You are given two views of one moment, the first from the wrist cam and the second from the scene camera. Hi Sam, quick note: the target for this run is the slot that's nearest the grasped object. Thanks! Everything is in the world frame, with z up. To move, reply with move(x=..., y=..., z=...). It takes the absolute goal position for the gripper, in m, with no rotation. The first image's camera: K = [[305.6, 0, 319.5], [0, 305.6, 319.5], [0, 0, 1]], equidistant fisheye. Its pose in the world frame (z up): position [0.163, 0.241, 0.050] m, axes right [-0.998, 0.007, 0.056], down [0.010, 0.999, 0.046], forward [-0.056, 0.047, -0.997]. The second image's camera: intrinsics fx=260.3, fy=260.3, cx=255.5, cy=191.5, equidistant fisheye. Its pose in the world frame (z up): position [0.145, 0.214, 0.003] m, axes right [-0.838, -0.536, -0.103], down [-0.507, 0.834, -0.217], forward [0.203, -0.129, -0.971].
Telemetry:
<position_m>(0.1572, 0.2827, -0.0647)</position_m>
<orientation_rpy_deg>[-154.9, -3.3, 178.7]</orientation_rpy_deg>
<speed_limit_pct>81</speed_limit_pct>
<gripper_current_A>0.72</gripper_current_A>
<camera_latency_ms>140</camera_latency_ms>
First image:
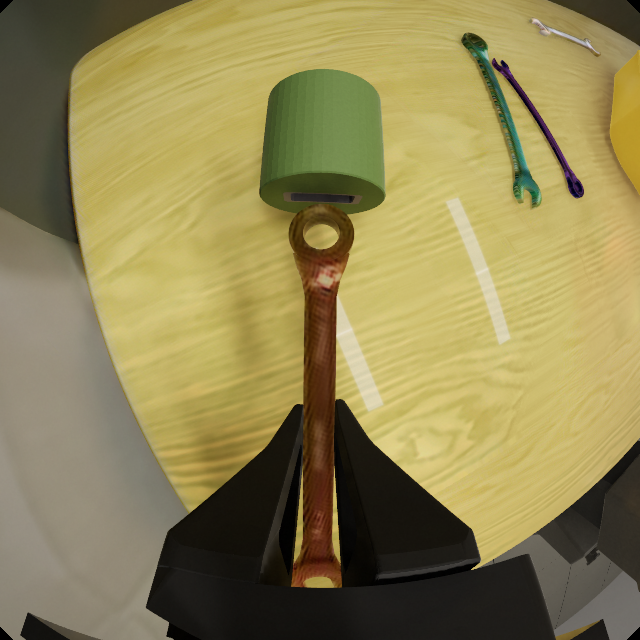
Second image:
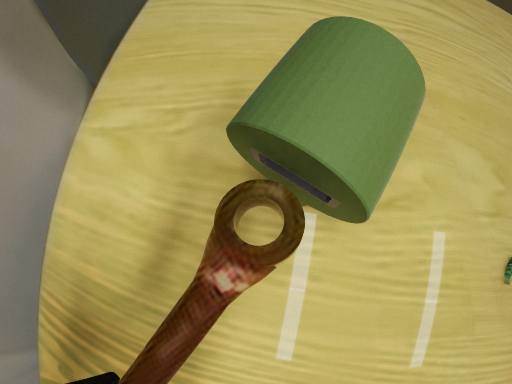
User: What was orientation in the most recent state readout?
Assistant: [-154.9, -3.3, 178.7]
